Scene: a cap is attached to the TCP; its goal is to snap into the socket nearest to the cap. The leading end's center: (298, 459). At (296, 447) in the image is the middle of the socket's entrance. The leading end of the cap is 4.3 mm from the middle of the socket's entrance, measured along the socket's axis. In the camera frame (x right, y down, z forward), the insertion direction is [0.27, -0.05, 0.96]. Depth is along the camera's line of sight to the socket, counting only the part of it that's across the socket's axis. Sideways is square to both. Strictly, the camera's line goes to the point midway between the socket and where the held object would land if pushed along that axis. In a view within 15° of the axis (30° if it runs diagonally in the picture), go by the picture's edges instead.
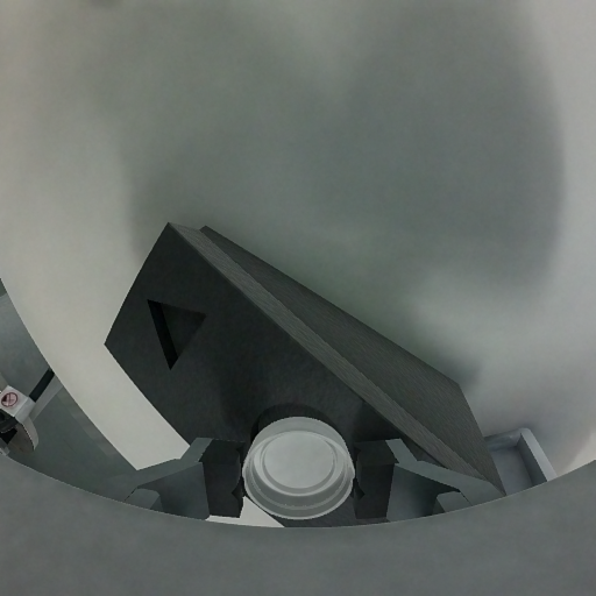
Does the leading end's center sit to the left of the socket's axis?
no

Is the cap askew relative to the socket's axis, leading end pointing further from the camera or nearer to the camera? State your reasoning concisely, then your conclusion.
Leading end at (298, 459)
10 mm back along its center line: (298, 476)
If it were straight, that would be at (289, 476)
The difference has a component of 3.8 px nearer to the camera
At about 2.55 px/mm, that's 3.8 / 2.55 = 1.5 mm
Its back end leans asin(1.5 / 10) = 9° that way, so its leading end points further from the camera
So: further

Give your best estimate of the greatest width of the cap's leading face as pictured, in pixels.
98 px

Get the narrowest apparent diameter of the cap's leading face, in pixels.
81 px

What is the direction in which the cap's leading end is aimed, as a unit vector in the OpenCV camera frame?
[0.01, 0.00, 1.00]

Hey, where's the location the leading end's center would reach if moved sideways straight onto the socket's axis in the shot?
(292, 453)

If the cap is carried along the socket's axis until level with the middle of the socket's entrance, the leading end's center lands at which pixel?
(302, 452)
